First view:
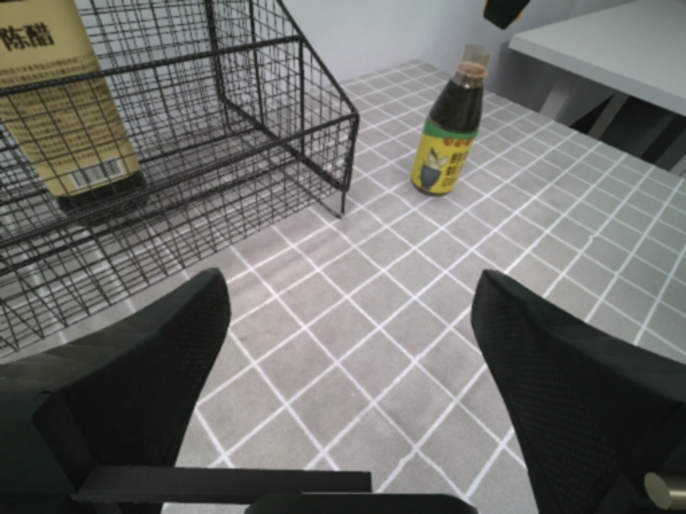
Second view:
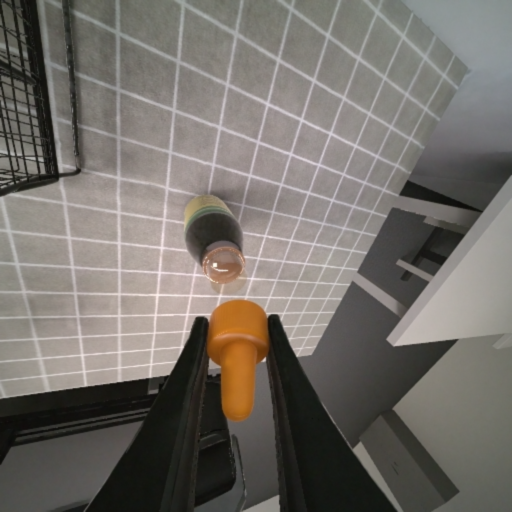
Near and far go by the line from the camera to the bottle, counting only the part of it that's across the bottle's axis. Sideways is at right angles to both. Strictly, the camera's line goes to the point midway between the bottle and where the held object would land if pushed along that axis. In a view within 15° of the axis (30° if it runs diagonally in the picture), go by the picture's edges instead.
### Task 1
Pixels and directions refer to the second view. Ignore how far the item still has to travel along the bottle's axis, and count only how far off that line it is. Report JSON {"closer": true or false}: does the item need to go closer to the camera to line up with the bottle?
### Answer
{"closer": true}
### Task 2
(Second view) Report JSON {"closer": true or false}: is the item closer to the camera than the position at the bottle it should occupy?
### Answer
{"closer": false}
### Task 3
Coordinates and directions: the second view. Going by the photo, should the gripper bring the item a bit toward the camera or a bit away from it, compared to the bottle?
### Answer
A bit toward the camera, 7 mm.
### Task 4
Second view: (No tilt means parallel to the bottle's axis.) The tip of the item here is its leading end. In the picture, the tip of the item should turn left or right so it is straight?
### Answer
left
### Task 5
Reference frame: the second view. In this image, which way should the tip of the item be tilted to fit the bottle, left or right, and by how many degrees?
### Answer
Left, 14 degrees
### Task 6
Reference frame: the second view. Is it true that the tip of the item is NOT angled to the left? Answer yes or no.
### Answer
yes
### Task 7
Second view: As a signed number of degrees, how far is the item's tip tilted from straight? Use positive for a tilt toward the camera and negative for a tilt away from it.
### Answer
-4°
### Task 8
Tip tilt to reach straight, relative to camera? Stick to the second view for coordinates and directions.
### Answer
4° toward the camera.
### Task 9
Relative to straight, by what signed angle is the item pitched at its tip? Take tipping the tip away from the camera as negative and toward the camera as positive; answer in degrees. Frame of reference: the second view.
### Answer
-4°
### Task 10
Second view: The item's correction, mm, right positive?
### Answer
2 mm
